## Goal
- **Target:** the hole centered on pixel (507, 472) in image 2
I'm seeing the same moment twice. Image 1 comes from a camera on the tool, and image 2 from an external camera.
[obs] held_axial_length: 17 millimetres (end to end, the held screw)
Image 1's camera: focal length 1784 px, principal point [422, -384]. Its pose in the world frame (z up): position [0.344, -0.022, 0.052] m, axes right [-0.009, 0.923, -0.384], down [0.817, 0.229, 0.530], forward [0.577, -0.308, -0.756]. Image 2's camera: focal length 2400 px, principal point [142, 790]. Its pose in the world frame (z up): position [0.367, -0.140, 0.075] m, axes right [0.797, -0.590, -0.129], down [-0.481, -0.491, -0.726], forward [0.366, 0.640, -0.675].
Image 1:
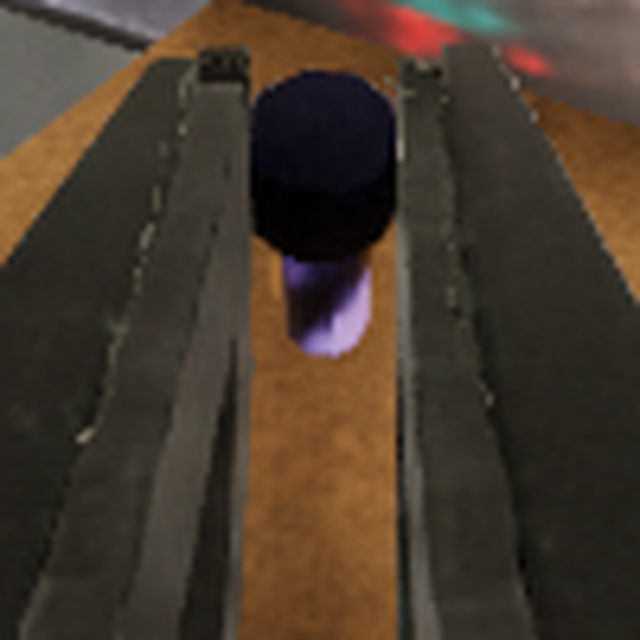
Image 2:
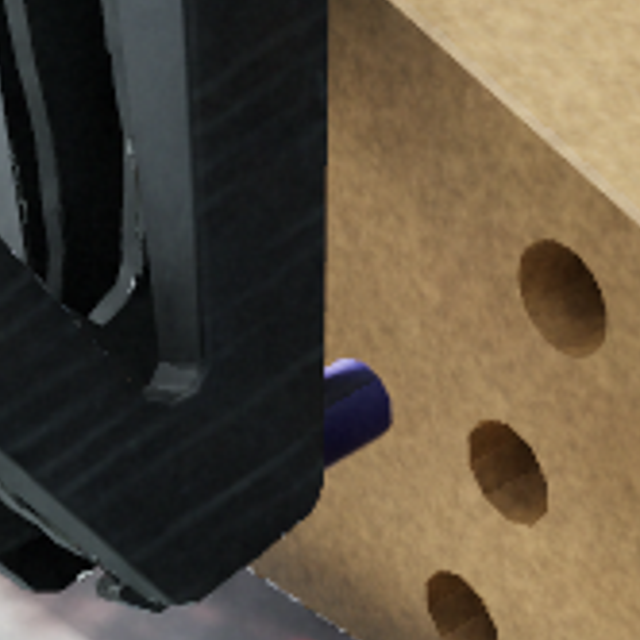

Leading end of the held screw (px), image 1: [325, 322]
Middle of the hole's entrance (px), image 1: [322, 270]
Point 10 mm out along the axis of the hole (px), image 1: [318, 171]
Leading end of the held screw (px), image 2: [369, 393]
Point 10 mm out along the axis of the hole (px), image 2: [378, 548]
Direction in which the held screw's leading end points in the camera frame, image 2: [0.79, -0.50, 0.35]
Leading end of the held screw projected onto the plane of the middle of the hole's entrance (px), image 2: [459, 344]
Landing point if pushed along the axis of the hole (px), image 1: [328, 388]

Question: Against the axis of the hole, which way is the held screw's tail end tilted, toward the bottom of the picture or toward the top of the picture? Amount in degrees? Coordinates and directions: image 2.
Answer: Down, 1 deg

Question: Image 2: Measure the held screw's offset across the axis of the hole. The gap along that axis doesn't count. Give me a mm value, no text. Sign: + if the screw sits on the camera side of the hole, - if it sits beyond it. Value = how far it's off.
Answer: 2.1

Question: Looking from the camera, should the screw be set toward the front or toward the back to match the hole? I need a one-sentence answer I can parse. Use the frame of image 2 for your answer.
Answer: It should be set toward the back.

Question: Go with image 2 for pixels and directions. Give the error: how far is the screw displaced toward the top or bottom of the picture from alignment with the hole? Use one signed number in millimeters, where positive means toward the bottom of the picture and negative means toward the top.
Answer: -7.9 mm

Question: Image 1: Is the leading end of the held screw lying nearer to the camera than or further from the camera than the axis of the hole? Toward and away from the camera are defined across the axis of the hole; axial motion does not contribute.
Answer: Nearer

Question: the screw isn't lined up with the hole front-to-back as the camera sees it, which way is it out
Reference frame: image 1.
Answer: forward, toward the camera
